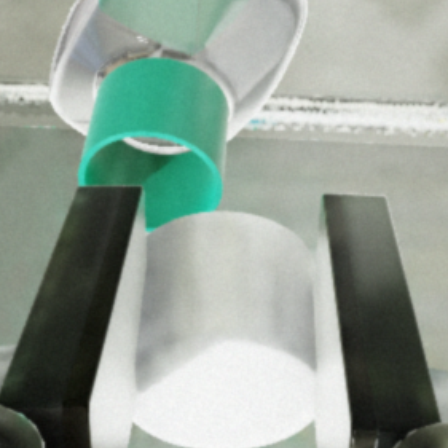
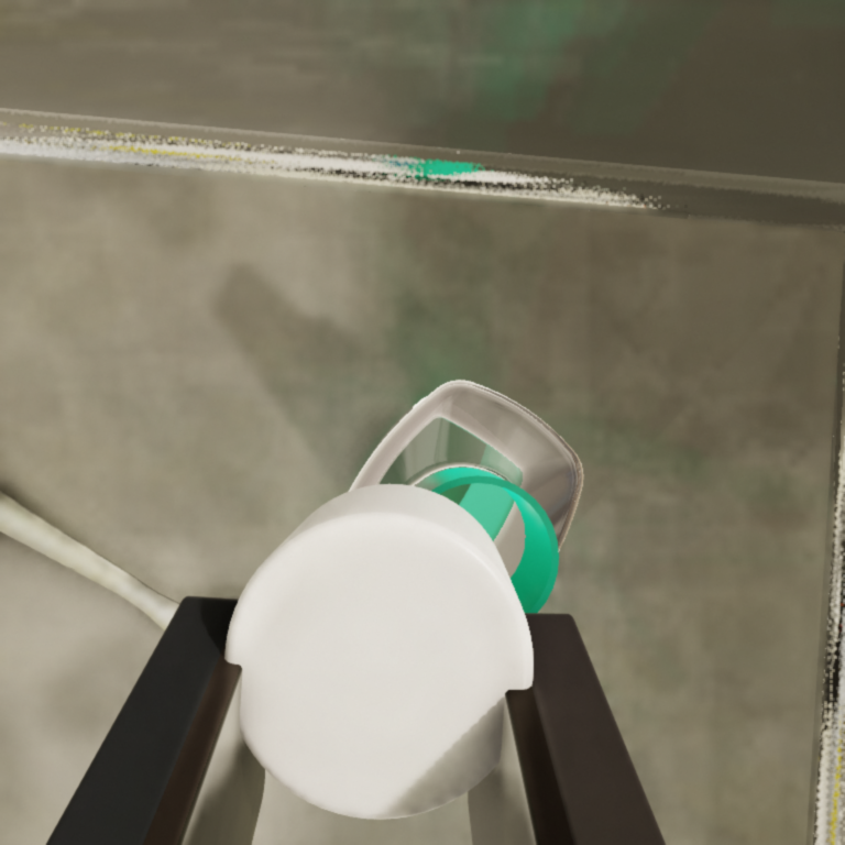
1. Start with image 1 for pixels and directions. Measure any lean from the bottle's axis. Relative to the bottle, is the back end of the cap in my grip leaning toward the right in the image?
Yes
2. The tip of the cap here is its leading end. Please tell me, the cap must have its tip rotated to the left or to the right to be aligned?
To the right.
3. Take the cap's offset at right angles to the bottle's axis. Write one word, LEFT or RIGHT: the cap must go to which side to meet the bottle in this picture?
LEFT
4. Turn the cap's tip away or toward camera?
toward
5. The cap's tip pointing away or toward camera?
away
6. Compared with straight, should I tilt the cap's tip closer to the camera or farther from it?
Closer to the camera.
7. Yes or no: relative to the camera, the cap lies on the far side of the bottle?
No
